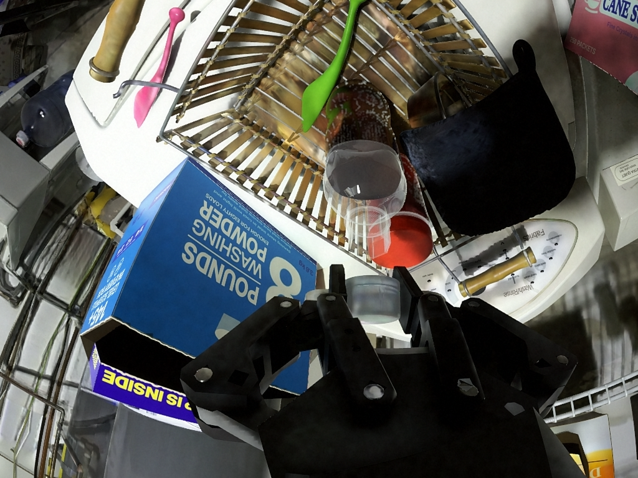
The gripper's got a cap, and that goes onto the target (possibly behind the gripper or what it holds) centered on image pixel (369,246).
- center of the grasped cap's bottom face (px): (370, 284)
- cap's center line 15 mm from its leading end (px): (370, 311)
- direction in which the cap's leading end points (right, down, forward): [0.05, -0.90, 0.43]
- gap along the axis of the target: 31.3 mm
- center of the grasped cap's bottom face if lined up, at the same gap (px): (370, 290)
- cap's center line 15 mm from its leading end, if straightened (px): (370, 309)
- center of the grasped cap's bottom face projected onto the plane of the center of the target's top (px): (369, 238)
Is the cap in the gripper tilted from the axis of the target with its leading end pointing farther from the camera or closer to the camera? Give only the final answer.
closer
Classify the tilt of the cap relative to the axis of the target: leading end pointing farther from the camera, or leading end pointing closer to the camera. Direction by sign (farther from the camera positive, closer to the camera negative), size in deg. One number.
-14
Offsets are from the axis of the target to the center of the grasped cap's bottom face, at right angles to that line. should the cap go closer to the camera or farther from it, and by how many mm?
farther from the camera, 7.1 mm
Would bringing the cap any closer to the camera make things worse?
Yes
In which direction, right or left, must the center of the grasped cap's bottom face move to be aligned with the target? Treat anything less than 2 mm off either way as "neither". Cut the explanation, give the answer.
neither
